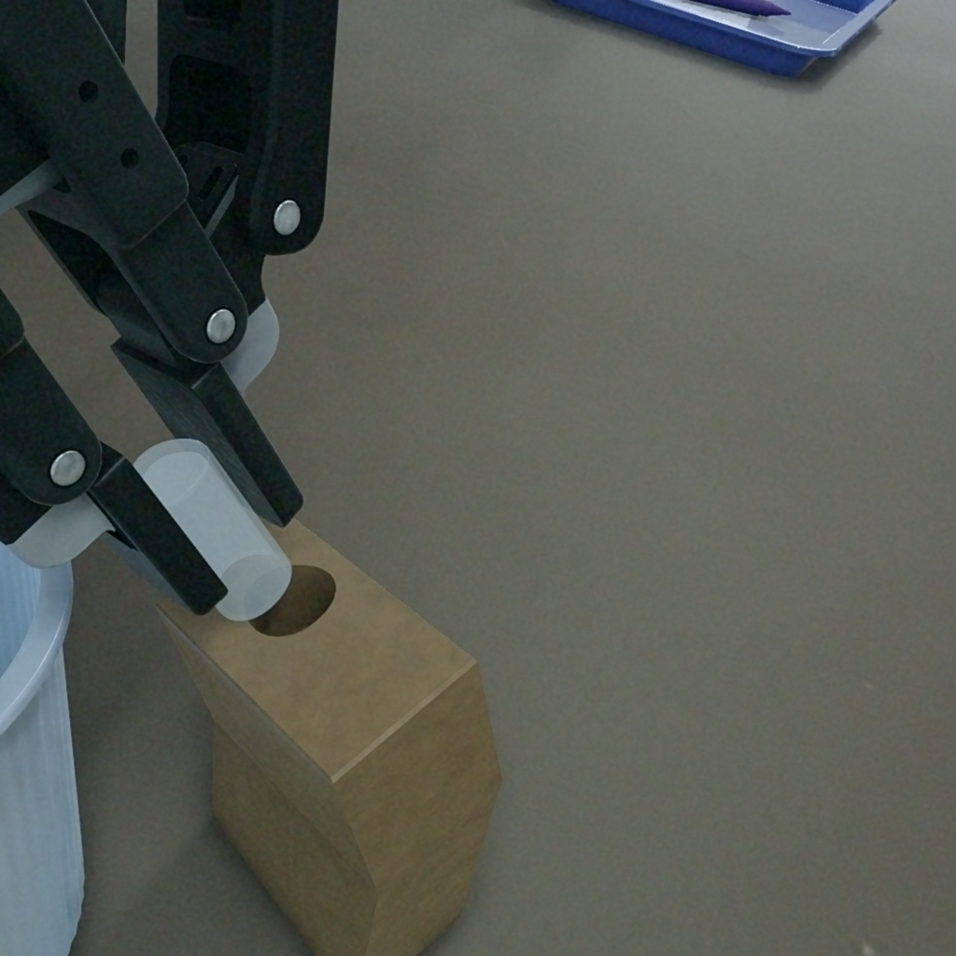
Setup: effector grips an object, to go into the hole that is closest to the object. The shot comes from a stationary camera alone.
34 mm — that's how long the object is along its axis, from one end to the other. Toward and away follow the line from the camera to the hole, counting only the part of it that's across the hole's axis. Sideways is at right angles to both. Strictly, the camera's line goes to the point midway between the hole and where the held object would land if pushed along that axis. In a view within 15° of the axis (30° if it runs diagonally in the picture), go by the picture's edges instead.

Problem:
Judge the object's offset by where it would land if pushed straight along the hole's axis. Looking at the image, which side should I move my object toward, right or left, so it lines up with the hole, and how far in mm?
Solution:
Right, 5.4 mm

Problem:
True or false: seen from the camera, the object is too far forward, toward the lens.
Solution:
False

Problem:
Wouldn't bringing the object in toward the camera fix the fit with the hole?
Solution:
Yes

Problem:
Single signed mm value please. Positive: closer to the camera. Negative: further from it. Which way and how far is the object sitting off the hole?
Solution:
-3.8

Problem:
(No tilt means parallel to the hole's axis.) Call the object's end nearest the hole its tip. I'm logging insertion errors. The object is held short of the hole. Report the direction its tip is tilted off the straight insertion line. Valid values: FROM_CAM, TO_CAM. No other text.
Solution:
FROM_CAM

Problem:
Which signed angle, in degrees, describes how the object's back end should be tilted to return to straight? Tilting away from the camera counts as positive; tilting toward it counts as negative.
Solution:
+5°

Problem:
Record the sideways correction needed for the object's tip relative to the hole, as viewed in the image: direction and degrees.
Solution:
Left, 9°
